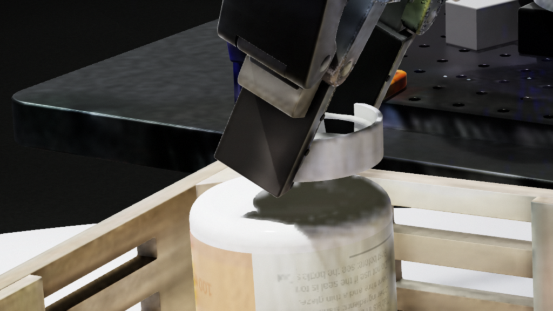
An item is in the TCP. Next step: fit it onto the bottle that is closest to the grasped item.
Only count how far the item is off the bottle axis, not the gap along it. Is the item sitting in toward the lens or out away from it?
in

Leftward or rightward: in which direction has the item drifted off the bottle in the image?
Rightward
